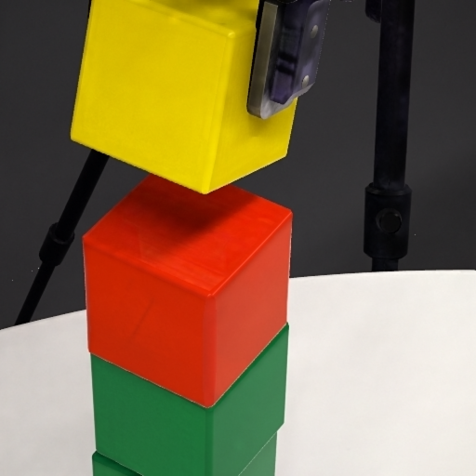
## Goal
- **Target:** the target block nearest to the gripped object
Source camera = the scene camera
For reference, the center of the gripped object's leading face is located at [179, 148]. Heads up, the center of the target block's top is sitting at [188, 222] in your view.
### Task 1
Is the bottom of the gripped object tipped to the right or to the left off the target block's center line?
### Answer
left

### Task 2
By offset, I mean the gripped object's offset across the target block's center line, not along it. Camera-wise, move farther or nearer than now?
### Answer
Nearer

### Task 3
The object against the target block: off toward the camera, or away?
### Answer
away

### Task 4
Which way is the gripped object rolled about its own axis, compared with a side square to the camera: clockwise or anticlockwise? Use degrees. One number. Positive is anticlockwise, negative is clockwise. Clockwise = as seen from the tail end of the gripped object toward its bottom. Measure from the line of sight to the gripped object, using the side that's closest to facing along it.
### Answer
-29

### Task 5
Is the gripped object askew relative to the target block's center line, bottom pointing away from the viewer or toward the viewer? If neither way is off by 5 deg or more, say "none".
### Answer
toward

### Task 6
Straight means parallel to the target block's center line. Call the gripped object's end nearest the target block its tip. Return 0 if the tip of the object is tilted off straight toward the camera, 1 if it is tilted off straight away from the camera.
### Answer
0
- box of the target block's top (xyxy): [78, 155, 295, 294]
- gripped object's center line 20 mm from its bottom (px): [190, 88]
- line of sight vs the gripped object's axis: 69 deg
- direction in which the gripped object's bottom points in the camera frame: [-0.18, 0.90, 0.40]
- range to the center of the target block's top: 55.3 cm
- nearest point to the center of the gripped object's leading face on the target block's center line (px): [187, 158]
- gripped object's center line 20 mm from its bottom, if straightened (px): [178, 96]
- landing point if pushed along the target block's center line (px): [180, 212]
